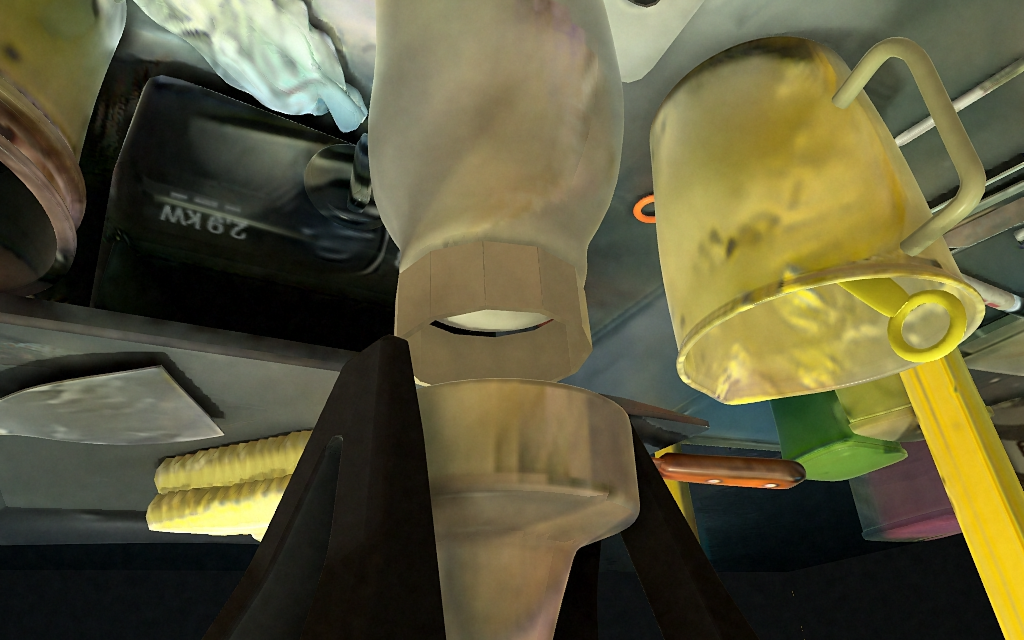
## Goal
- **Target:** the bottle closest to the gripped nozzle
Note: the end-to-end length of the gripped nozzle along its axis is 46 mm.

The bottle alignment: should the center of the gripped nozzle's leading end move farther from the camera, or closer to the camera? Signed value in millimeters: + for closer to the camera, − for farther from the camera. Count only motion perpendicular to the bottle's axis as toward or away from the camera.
-10.1
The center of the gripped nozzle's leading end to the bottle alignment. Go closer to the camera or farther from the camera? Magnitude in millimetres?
Farther, 10.1 mm
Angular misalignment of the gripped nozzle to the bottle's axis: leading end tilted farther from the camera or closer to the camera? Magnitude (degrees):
Farther, 1 degree
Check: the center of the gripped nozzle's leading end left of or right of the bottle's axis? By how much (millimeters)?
Right, 0.3 mm
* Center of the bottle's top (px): [492, 356]
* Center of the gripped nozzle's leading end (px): [497, 426]
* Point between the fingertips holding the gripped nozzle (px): [497, 385]
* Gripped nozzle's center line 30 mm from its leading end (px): [507, 622]
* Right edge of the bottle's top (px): [591, 352]
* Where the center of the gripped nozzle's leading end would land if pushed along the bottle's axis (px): [492, 332]
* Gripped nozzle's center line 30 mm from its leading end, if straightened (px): [507, 622]
